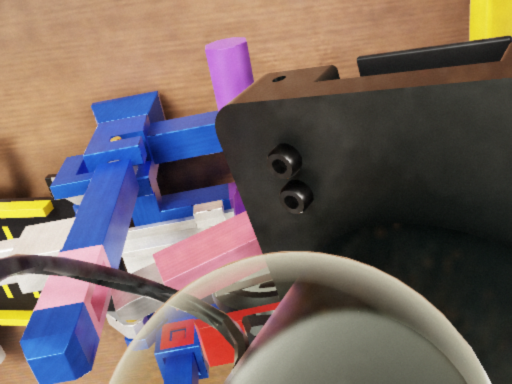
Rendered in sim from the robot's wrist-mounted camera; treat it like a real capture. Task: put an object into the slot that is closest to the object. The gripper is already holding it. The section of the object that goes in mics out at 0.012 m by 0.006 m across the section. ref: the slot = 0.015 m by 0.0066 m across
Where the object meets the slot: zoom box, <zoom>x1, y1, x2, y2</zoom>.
<zoom>20, 94, 310, 384</zoom>
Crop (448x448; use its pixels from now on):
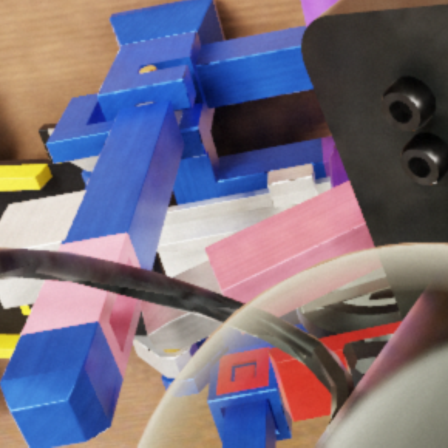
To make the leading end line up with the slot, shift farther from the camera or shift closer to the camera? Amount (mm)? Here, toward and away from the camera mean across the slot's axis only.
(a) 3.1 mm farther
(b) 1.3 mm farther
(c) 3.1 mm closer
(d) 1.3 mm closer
c
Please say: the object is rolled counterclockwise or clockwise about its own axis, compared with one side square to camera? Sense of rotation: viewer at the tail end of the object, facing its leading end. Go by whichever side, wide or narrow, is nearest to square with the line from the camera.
Counterclockwise
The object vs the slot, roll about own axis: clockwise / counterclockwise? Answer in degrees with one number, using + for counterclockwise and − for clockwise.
0.9
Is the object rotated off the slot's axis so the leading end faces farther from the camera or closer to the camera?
Closer
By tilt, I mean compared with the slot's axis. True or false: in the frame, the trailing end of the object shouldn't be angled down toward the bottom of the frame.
False
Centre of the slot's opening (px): (124, 303)
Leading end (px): (147, 326)
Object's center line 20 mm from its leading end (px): (258, 273)
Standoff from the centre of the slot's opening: 2.2 mm
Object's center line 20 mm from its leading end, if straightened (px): (266, 304)
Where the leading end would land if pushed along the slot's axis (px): (134, 328)
